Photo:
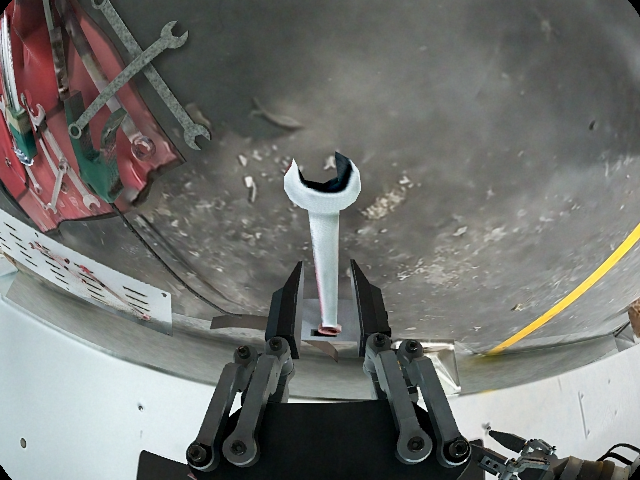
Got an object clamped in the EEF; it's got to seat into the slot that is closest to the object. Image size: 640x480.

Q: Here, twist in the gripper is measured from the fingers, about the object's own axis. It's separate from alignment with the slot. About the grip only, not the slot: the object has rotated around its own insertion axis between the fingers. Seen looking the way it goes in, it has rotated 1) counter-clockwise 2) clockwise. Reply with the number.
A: 2
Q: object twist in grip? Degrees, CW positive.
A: +5°
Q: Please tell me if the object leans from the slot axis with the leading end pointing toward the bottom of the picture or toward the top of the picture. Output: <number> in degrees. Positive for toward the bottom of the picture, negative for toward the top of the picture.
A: +13
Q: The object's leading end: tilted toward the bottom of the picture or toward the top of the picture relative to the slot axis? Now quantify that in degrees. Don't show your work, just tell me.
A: down, 13°
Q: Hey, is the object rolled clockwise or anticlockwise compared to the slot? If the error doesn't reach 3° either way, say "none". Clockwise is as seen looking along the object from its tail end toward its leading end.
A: none
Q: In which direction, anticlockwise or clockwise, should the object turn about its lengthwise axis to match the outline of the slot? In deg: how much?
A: anticlockwise, 1°
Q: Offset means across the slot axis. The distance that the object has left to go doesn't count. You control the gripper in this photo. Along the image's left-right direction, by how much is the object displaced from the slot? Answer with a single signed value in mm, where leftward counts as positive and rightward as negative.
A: -7.2 mm
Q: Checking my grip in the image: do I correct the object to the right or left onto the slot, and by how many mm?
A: Left, 7.2 mm
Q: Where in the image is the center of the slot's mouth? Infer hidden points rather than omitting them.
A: [323, 333]
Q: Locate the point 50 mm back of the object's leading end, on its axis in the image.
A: [329, 316]
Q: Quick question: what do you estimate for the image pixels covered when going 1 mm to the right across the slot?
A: 0.9
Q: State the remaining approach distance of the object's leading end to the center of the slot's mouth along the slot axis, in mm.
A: Unclear when looking along the axis: roughly 0 to 23 mm. A side view would help.
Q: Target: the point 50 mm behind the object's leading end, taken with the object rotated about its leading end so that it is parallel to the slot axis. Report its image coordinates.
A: [327, 329]
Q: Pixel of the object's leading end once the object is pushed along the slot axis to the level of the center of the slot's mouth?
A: [330, 332]
